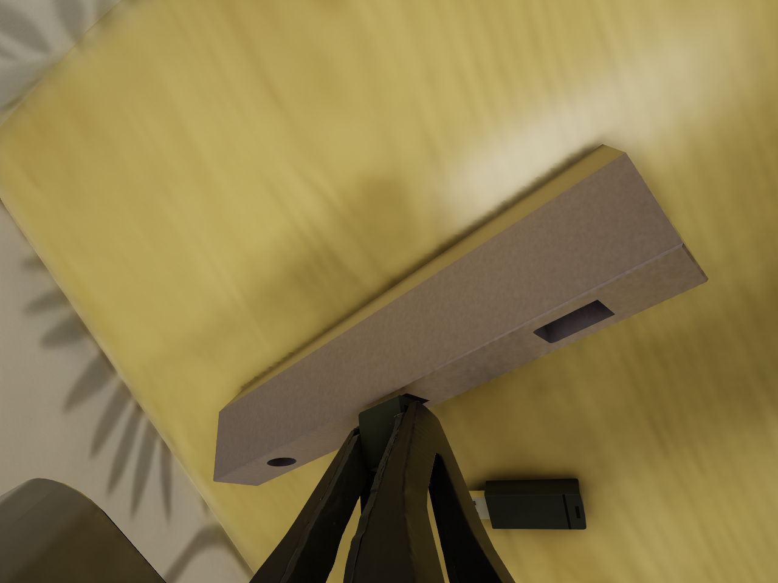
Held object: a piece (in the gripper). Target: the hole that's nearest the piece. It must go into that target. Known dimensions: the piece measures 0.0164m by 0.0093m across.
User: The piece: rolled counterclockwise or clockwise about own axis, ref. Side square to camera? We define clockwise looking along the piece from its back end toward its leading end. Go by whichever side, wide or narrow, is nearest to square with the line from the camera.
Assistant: Counterclockwise
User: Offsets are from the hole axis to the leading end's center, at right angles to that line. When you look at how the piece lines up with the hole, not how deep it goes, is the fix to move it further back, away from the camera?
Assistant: Yes
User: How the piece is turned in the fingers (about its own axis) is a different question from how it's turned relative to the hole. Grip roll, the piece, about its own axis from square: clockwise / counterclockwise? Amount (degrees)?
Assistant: 1° counterclockwise
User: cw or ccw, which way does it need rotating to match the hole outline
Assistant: ccw
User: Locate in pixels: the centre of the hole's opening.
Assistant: (397, 407)
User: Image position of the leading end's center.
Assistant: (386, 406)
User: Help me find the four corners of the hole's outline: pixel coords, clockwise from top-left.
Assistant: (365, 413), (406, 393), (429, 400), (389, 419)
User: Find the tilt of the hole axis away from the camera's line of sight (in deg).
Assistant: 69
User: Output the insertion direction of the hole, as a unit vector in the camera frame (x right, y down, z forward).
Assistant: [-0.12, -0.81, 0.57]
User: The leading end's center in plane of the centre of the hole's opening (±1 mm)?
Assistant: No
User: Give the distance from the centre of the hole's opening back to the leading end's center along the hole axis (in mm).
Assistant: 3
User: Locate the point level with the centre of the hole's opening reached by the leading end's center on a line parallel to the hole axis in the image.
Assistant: (384, 396)
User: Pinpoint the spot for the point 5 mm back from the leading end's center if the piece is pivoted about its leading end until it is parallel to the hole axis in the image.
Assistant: (388, 422)
